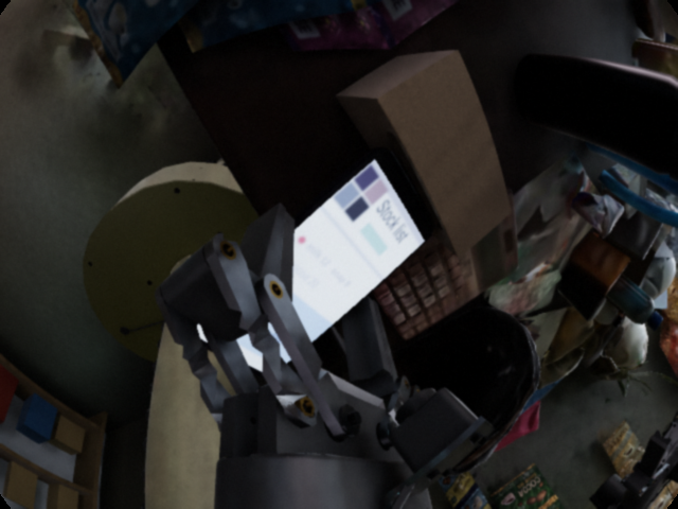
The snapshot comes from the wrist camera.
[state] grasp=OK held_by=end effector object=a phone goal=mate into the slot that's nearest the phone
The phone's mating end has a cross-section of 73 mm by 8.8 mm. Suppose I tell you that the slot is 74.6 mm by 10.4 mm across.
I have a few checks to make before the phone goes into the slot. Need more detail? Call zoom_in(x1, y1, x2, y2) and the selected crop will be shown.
zoom_in(120, 60, 480, 420)
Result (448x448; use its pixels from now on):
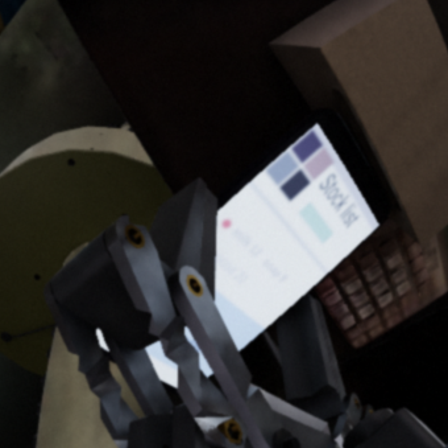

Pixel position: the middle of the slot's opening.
(371, 155)

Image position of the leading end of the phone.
(364, 161)

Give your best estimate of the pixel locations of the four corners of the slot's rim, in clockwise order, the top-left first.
(328, 86), (340, 90), (403, 214), (392, 205)

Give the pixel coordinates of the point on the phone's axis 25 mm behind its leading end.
(326, 195)

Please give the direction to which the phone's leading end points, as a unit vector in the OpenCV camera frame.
[0.74, -0.67, -0.01]

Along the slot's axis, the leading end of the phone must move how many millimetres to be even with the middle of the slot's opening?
2 mm

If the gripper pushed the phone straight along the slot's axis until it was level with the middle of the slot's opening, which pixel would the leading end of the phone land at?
(367, 158)

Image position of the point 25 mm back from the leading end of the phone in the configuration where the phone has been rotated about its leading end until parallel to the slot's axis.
(323, 192)

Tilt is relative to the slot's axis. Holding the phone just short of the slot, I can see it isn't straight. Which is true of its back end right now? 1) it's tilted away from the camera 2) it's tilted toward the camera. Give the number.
2

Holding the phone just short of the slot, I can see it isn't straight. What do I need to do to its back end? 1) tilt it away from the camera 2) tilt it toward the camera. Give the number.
1

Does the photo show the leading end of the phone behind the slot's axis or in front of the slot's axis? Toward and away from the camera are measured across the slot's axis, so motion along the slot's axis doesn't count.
Behind

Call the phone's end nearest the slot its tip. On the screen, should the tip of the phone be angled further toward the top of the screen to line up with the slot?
No

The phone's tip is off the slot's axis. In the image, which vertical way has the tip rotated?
Up
